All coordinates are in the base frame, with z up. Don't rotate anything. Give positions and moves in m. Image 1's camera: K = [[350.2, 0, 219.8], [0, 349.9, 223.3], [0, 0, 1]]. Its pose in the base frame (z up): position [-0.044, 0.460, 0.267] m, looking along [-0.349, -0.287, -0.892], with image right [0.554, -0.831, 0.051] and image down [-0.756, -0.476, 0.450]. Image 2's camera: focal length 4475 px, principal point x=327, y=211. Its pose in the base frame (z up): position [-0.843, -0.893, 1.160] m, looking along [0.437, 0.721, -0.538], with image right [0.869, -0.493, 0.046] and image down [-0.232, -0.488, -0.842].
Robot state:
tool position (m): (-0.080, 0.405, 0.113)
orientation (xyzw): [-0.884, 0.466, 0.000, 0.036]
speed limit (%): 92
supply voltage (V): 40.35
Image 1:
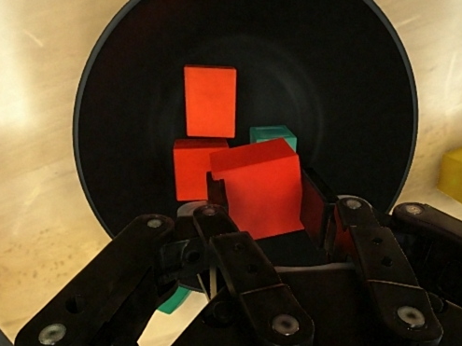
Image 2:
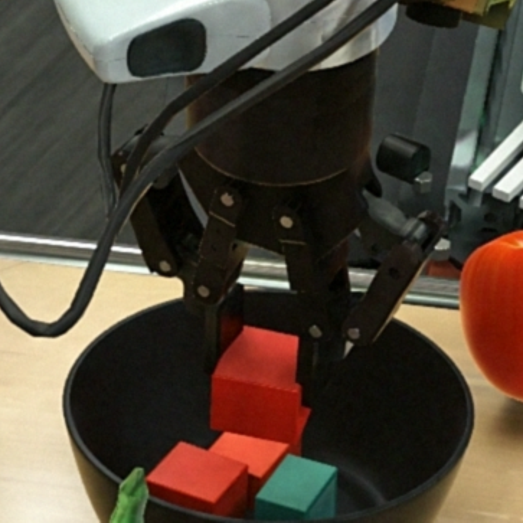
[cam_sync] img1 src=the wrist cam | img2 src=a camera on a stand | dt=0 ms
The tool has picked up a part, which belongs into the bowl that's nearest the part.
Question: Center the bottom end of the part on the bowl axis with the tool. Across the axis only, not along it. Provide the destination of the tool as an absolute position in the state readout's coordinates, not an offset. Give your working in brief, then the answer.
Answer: Now at (-0.080, 0.405, 0.113)
Move by (0.006, 0.007, 0.000)
x: -0.080 + 0.006 = -0.074
y: 0.405 + 0.007 = 0.412
z: 0.113 + 0.000 = 0.113
Answer: (-0.074, 0.412, 0.113)
